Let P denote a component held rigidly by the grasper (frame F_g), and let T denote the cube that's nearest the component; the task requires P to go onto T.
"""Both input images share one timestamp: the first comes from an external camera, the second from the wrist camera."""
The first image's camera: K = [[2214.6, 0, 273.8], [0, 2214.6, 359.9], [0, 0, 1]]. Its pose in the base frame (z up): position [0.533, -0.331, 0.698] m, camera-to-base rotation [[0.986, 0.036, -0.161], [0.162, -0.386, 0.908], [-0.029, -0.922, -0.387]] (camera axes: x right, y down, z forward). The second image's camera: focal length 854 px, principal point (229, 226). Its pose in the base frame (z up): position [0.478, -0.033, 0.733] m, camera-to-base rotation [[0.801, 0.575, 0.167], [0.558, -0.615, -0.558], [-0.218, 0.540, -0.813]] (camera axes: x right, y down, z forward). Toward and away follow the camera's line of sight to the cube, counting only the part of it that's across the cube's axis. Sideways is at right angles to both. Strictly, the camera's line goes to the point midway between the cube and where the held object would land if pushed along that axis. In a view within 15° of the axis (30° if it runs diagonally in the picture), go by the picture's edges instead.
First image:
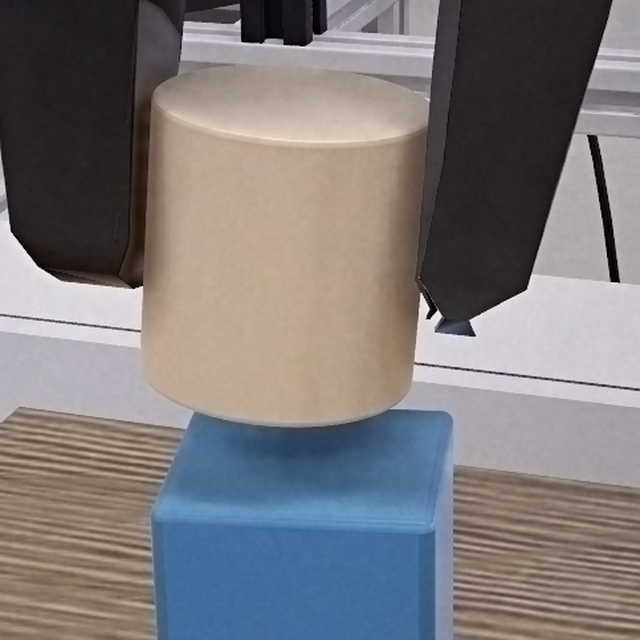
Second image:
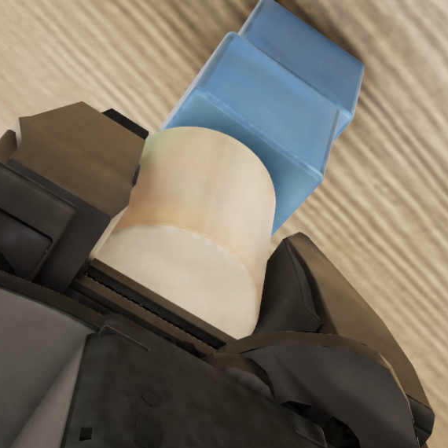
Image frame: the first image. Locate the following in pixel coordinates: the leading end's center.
(275, 374)

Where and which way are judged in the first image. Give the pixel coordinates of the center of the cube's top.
(307, 457)

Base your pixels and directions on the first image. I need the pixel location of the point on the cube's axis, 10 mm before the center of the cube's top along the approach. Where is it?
(305, 371)

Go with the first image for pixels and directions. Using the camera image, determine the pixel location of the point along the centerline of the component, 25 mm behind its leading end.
(291, 146)

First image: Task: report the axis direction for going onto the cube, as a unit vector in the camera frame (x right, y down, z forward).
[0.03, 0.92, 0.39]

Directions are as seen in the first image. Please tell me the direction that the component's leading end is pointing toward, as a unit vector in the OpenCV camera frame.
[-0.06, 0.93, 0.37]

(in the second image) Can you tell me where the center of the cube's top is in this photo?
(219, 184)

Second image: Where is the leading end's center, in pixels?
(196, 195)

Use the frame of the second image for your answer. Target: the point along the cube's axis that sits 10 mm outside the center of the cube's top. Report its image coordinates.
(206, 212)

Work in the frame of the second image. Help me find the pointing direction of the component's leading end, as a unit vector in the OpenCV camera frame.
[0.13, -0.57, 0.81]

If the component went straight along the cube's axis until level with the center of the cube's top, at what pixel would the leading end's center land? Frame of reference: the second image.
(208, 171)

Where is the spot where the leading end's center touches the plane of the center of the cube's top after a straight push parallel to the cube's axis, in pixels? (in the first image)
(278, 452)

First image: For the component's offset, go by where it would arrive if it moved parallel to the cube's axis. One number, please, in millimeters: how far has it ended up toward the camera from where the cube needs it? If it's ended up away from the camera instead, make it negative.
-1.5 mm

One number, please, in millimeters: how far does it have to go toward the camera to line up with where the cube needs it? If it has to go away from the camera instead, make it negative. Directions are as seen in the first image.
+1.5 mm

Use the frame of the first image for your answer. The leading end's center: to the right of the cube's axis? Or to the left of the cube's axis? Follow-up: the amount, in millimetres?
left, 3.1 mm

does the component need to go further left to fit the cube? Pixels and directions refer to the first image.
no

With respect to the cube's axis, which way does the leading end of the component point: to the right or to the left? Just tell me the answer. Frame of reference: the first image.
left

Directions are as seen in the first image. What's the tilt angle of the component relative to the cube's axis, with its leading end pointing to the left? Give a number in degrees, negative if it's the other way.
5
